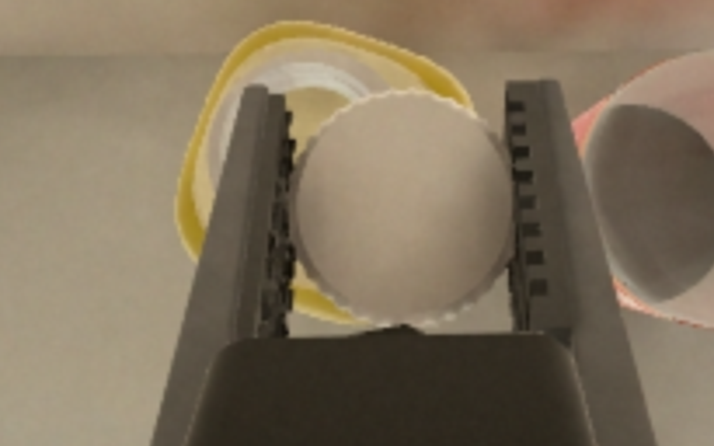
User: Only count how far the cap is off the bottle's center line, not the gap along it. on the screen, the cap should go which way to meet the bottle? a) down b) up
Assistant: b
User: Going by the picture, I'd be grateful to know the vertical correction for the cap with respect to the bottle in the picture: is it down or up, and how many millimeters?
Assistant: Up, 11.1 mm
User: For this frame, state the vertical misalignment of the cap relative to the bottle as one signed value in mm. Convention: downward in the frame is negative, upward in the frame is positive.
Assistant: -11.1 mm
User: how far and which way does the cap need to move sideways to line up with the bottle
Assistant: 15.5 mm left
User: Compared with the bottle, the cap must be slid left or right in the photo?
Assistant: Left
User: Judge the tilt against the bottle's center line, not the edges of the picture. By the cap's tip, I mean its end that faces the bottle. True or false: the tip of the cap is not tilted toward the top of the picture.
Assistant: True
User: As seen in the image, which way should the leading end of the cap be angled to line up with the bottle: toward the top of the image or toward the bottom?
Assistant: top
